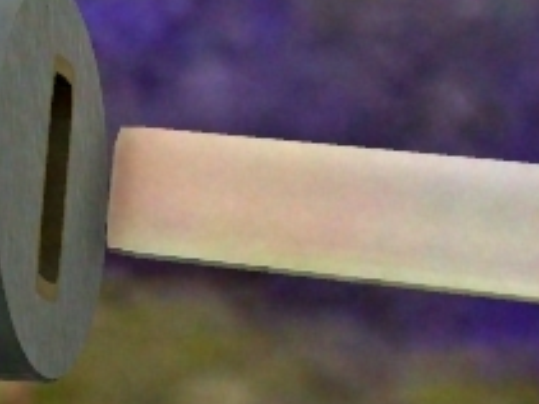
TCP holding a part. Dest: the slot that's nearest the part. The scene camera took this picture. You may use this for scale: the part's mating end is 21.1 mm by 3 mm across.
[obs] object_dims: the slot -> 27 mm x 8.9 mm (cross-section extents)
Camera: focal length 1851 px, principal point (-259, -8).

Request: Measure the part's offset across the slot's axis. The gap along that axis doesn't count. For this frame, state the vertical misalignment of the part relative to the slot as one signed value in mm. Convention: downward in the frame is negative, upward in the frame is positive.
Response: -1.3 mm
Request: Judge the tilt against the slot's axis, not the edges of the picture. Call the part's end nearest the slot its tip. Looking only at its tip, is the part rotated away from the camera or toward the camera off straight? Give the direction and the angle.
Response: Toward the camera, 9°
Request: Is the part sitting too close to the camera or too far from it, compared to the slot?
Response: Too far
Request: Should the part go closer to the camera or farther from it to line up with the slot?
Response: Closer
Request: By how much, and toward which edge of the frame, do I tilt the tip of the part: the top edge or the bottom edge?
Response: 6° toward the bottom edge
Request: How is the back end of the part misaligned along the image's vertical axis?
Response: Tilted down
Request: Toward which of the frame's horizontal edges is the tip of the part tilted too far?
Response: Toward the top edge
